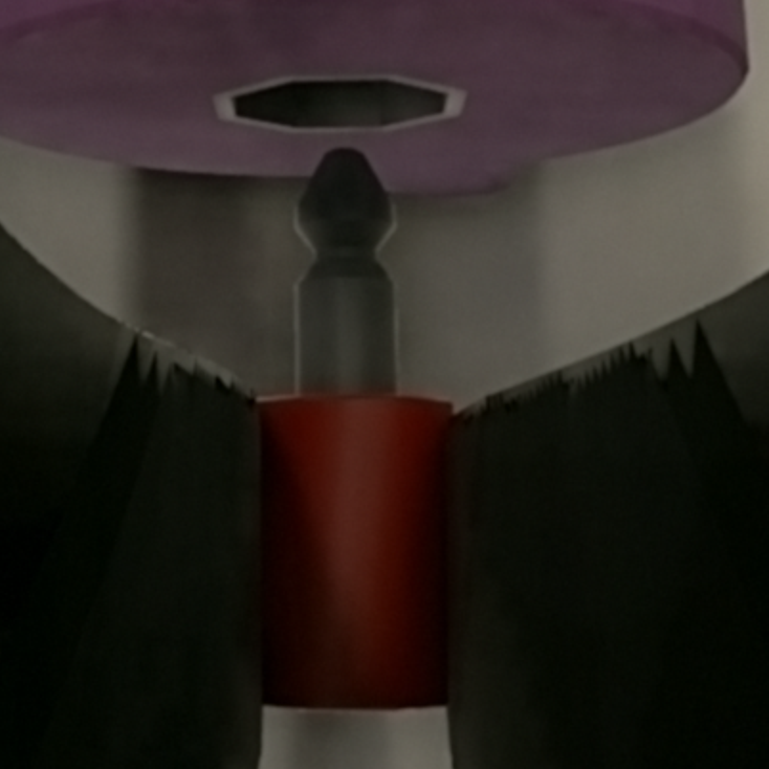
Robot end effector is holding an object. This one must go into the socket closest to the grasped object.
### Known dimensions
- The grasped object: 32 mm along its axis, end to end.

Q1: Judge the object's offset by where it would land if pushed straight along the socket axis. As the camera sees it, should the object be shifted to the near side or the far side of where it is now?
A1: the near side
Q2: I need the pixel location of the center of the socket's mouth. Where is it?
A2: (339, 105)
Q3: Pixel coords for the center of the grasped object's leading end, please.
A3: (343, 150)
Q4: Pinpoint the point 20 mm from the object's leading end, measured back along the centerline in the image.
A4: (348, 488)
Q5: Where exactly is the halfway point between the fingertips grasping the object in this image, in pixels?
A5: (347, 375)
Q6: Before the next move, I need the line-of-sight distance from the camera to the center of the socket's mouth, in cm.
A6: 9.8 cm
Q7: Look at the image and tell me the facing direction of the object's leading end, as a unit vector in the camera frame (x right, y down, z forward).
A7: [0.00, -0.96, 0.27]
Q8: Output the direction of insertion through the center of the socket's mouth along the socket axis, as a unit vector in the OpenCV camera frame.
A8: [0.00, -0.97, 0.25]
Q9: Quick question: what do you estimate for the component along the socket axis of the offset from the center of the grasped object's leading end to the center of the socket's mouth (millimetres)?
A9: 2
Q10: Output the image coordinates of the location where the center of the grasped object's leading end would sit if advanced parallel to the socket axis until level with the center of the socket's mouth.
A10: (343, 121)
